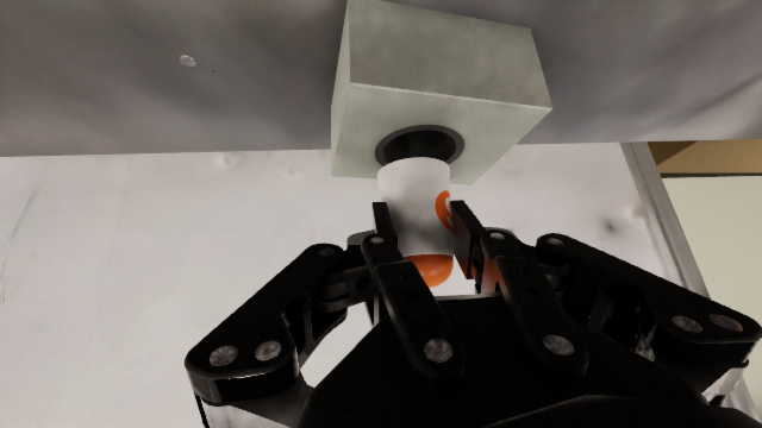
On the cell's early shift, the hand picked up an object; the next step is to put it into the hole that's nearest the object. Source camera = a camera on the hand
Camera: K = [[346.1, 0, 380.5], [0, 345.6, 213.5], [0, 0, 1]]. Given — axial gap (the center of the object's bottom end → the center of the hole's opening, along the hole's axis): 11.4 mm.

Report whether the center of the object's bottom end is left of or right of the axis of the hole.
Left

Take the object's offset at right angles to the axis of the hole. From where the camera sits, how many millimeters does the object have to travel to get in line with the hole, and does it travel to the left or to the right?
4.1 mm, to the right

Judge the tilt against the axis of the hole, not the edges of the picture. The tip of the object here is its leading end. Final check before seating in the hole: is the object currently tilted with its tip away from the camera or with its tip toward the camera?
It is tilted with its tip 4° toward the camera.

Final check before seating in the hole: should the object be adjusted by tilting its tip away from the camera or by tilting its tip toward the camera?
It should be adjusted by tilting its tip 4° away from the camera.
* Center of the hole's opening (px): [419, 151]
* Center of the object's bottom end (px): [413, 173]
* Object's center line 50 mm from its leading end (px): [422, 272]
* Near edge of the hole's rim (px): [417, 130]
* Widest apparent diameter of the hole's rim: 74 px
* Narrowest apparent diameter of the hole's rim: 39 px
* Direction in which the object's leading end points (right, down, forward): [-0.05, -0.95, 0.31]
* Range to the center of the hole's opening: 18.2 cm
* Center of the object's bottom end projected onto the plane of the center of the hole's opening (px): [411, 154]
